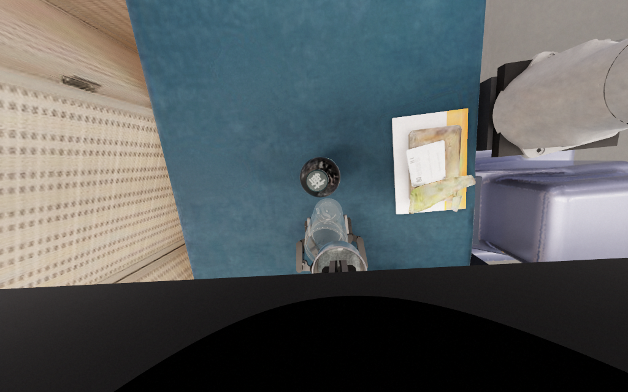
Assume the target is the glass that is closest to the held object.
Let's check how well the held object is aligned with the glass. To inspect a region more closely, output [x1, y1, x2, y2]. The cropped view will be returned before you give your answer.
[280, 200, 400, 320]
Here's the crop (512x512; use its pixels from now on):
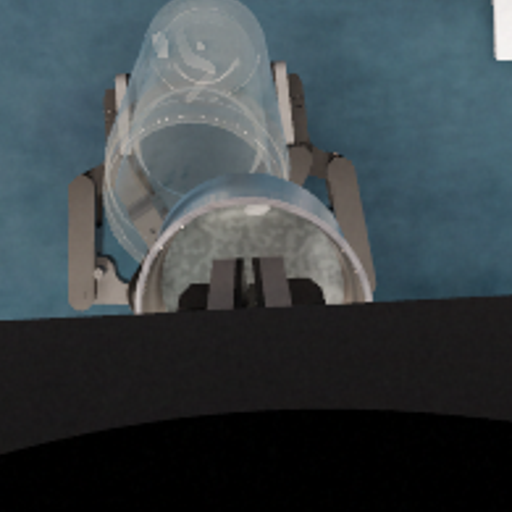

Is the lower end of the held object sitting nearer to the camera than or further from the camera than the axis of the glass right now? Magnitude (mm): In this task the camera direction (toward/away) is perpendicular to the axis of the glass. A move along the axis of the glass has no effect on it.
18.0 mm nearer

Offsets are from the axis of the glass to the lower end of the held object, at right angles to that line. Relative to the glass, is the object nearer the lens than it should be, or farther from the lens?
Nearer

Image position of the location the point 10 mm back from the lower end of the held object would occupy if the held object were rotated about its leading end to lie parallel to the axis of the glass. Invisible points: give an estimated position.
(251, 291)

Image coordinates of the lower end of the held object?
(250, 267)

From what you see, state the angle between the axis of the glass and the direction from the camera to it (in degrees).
27

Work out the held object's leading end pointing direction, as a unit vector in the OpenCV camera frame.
[0.11, -0.09, 0.99]

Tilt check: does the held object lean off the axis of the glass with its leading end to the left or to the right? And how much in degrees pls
1° right

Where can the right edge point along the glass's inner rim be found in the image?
(276, 203)

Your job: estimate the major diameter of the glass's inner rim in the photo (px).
163

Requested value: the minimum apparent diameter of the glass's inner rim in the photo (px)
147

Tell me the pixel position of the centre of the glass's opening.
(194, 199)

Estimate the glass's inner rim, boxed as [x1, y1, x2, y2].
[115, 123, 274, 272]

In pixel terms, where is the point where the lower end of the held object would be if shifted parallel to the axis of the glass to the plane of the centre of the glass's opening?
(243, 150)

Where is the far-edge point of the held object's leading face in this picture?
(248, 361)

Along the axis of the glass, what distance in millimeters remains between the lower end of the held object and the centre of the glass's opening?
70.6 mm
